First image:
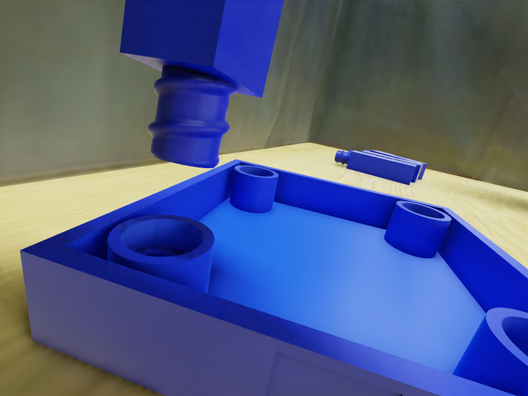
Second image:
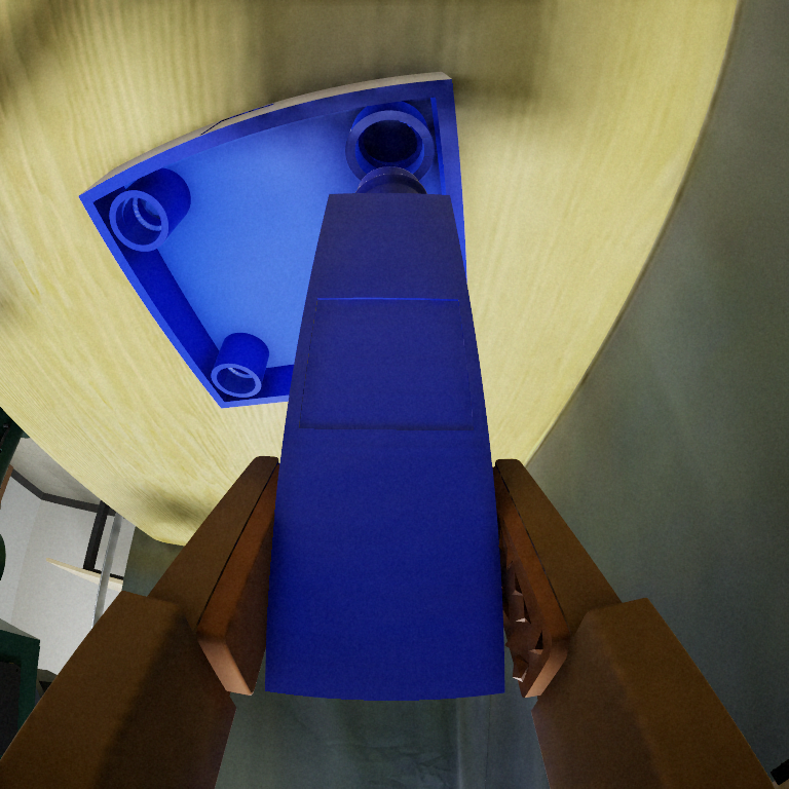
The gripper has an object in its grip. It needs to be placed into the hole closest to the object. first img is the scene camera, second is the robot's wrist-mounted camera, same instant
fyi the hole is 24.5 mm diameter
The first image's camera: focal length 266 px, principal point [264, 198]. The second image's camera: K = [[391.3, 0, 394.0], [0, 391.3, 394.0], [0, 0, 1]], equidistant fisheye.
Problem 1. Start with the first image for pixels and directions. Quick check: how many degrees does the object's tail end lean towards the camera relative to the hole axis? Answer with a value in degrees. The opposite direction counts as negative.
-6
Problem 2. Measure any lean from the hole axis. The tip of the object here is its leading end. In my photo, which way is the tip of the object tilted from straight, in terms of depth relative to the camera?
Toward the camera
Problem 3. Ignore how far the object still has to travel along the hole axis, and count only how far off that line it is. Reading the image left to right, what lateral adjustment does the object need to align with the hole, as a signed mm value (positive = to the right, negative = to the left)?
-4.5 mm
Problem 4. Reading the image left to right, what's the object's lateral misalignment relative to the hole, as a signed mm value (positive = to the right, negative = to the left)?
+4.5 mm
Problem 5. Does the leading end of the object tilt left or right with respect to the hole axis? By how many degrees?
left, 5°
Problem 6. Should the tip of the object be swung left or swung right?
It should be swung right.
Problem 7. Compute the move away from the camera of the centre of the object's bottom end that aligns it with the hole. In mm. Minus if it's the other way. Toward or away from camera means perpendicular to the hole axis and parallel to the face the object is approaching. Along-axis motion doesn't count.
-5.4
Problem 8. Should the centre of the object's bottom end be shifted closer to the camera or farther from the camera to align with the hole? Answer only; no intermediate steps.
closer
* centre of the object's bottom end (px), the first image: [185, 160]
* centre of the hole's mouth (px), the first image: [164, 235]
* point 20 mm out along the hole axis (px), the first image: [168, 175]
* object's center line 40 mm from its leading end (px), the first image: [209, 22]
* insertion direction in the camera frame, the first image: [-0.17, 0.93, 0.32]
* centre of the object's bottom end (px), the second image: [389, 193]
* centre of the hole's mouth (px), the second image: [389, 151]
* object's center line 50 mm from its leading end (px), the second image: [387, 307]
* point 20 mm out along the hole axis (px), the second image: [389, 169]
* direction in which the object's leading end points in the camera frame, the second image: [0.00, -0.87, 0.50]
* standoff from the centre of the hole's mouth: 23.7 mm
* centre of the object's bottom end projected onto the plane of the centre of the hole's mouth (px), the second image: [389, 169]
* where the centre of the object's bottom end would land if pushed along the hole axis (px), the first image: [179, 228]
